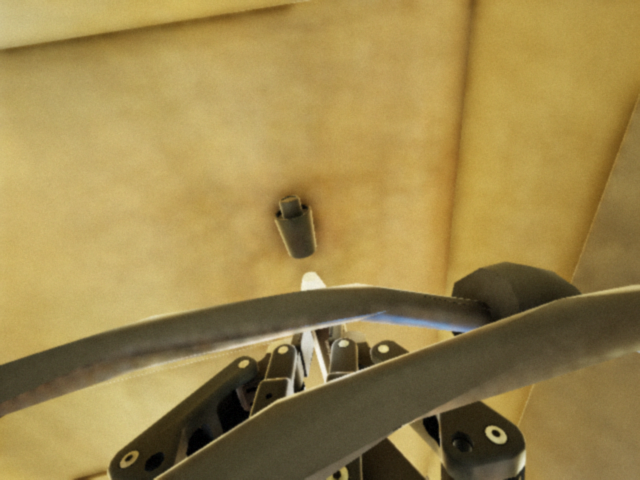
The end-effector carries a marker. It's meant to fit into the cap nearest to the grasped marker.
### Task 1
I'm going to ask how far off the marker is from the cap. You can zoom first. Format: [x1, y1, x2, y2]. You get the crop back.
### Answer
[250, 200, 350, 300]
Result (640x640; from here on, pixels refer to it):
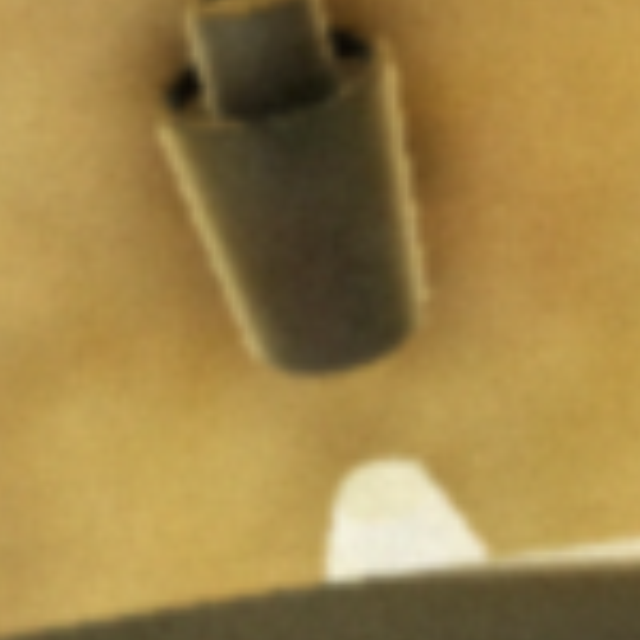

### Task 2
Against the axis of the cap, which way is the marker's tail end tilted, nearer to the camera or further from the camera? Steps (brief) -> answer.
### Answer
Leading end at (383, 491)
10 mm back along its center line: (405, 576)
If it were straight, that would be at (408, 582)
The difference has a component of 6.0 px further from the camera
At about 7.32 px/mm, that's 6.0 / 7.32 = 0.8 mm
Its tail end leans asin(0.8 / 10) = 5° that way, so its leading end points nearer to the camera
=> further

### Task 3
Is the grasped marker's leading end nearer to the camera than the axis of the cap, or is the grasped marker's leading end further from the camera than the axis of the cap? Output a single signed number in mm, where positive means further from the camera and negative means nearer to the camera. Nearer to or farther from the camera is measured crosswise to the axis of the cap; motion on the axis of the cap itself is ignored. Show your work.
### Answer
Leading end at (383, 491), cap at (337, 323)
Gap along the axis ≈ 12.0 mm
Pushed straight in, it lands at (351, 375)
Its miss has a component of 53.4 px nearer to the camera
Scale that way ≈ 6.22 px/mm
Offset = 53.4 / 6.22 = 8.6 mm
=> -8.6
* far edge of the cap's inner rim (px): (326, 283)
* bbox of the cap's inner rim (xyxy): [253, 278, 422, 373]
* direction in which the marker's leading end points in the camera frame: [-0.17, -0.82, -0.55]
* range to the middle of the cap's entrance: 14.6 cm
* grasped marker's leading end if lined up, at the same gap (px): (368, 436)
